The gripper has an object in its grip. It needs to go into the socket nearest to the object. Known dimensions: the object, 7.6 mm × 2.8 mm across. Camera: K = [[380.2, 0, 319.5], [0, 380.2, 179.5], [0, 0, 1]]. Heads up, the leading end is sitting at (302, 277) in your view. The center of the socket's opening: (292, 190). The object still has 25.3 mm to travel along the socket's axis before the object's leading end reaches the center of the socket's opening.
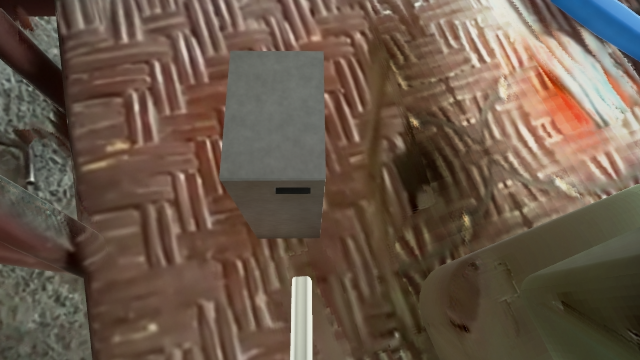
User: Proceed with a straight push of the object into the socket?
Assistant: Not yet. Tilt the object's back end 8 deg away from the viewer, pivoting on its leading end. Turn it 9 deg clockwise, as seen from its back end. Shift the object 0.0031 m to the left and 0.0057 m toward the viewer. Then push it straight in.
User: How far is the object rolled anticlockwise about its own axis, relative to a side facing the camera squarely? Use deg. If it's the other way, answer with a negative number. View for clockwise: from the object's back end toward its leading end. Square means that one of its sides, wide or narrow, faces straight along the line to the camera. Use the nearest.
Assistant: 10
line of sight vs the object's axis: 75 deg
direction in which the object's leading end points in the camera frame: [-0.01, -0.87, 0.49]
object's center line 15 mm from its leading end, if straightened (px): (301, 332)
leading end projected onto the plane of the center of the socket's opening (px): (302, 196)
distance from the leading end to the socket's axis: 0.0065 m
